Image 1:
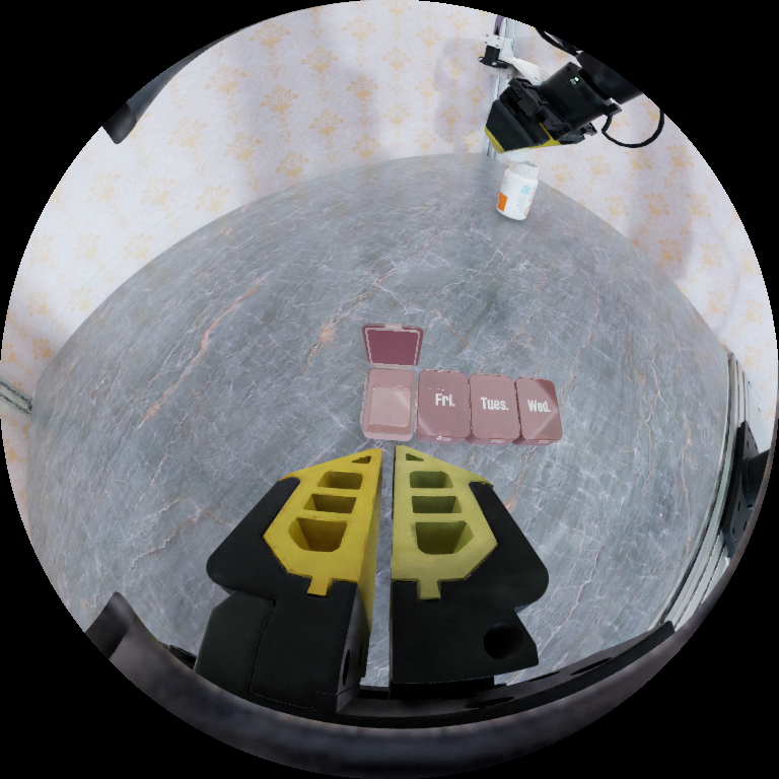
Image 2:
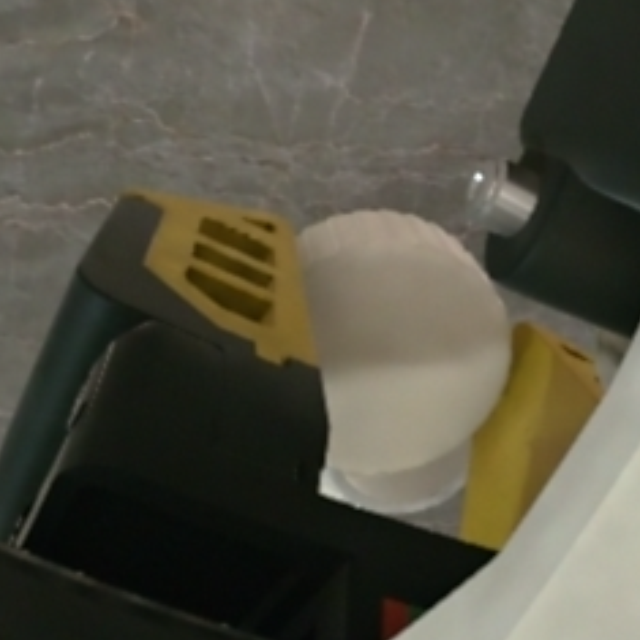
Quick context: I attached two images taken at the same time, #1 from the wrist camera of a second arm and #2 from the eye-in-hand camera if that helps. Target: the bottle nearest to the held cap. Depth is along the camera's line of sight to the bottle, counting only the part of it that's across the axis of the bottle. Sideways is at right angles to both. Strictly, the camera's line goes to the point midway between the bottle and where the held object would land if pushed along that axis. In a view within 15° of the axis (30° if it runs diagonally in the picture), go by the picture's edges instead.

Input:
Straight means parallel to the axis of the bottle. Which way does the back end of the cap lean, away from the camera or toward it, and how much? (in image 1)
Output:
Toward the camera, 16 degrees.
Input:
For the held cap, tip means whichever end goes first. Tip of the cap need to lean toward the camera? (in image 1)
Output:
Yes
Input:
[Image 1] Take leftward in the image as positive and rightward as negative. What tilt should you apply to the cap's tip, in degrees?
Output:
-13°
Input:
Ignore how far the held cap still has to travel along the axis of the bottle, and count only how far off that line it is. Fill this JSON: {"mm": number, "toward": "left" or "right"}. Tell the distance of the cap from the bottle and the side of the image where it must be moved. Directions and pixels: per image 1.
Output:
{"mm": 21.8, "toward": "right"}
